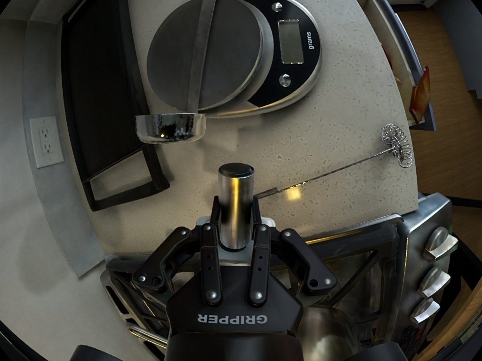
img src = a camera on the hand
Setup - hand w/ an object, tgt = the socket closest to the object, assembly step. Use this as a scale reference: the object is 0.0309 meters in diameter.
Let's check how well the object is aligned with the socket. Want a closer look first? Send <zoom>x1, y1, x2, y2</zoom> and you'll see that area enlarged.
<zoom>170, 120, 300, 250</zoom>
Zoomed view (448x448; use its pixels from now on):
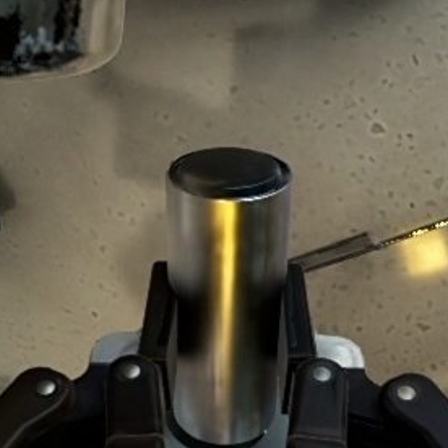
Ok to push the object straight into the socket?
No. Tilt the object's rear end 4 degrees to the right and 5 degrees toward the viewer, pivoting on its leading end. Shift the object 2.1 mm to the left. Then guide it straight in.
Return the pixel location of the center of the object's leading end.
(224, 407)
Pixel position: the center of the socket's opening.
(217, 414)
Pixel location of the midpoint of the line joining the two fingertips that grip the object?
(227, 287)
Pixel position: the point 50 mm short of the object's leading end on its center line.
(227, 271)
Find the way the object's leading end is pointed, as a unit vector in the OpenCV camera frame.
[-0.03, 0.88, 0.47]
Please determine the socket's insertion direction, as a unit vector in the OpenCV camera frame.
[-0.09, 0.83, 0.55]
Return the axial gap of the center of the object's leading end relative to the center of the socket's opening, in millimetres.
3.8 mm
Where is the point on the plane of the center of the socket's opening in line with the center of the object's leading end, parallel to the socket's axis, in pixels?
(223, 415)
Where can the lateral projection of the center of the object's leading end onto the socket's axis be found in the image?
(217, 406)
